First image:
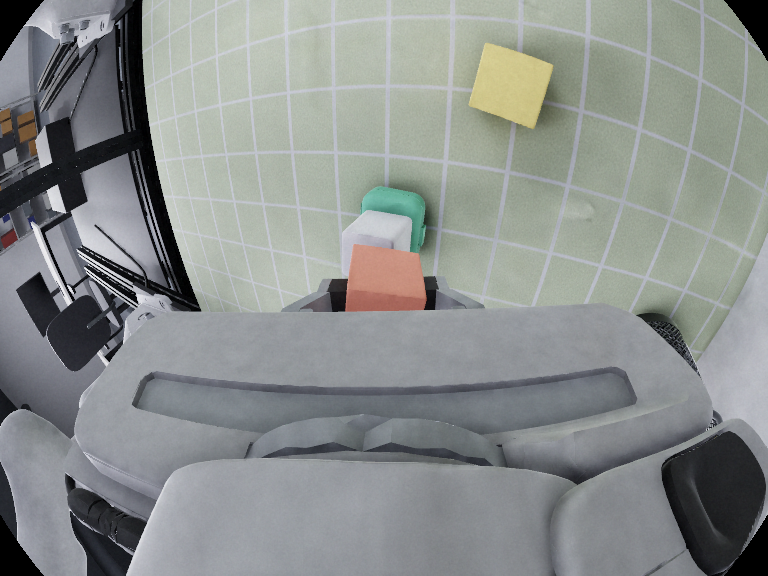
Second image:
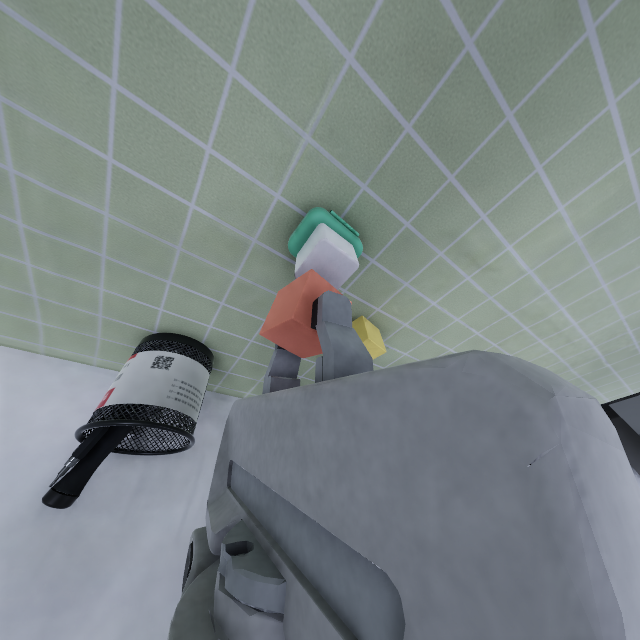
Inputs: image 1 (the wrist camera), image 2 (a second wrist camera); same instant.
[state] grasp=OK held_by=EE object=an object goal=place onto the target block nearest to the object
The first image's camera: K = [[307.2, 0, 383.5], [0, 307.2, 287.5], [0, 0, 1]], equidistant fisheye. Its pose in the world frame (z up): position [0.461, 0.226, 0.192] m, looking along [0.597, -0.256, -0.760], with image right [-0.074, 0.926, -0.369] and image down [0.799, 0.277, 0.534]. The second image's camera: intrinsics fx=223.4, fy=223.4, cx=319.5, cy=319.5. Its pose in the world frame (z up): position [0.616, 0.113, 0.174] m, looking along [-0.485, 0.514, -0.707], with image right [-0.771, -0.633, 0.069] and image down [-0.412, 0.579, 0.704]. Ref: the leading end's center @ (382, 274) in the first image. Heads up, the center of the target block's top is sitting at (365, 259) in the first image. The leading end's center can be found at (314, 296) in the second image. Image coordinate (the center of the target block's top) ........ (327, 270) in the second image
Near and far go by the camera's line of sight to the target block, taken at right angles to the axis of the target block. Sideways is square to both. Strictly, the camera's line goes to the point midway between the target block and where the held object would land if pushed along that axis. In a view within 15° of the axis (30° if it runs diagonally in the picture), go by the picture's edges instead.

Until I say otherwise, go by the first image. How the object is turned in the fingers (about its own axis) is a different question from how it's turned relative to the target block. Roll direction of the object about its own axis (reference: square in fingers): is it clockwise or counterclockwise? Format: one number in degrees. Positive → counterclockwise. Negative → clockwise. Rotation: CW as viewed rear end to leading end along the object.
-10
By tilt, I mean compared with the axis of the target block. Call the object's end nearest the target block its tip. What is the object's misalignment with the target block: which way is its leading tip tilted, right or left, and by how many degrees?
Left, 21 degrees
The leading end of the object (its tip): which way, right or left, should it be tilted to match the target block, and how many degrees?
Right, 21°
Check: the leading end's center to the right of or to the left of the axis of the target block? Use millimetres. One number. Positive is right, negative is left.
12.5
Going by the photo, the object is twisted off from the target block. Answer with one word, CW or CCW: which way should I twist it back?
CCW
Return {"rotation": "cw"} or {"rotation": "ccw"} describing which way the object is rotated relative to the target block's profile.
{"rotation": "cw"}
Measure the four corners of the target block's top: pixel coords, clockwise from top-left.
(339, 229), (393, 240), (391, 288), (341, 276)
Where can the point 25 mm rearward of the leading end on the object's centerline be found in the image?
(380, 307)
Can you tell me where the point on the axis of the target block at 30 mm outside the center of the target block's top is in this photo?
(341, 286)
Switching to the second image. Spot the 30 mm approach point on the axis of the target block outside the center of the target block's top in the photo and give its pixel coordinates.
(332, 300)
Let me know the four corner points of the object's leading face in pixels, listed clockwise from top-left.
(278, 289), (311, 268), (352, 302), (316, 317)
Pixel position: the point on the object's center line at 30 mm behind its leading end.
(302, 336)
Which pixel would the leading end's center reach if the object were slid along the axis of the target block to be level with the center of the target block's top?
(313, 286)
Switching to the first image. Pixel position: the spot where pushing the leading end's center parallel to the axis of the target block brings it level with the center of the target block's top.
(389, 265)
